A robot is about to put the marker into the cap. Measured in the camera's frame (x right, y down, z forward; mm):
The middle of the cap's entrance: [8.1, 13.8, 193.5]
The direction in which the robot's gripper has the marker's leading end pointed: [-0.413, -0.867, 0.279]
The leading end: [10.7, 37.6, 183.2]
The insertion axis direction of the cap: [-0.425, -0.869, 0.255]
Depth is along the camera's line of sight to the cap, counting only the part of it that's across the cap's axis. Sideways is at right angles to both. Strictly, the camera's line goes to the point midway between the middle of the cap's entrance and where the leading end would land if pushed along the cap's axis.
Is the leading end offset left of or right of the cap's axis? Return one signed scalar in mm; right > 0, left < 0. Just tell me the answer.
-8.3

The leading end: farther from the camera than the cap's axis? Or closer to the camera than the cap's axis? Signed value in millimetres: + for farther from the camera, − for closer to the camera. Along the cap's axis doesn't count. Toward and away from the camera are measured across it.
-4.1

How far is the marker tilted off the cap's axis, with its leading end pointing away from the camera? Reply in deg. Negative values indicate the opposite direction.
1.4

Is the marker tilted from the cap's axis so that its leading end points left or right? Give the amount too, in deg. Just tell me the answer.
Right, 0.6 degrees
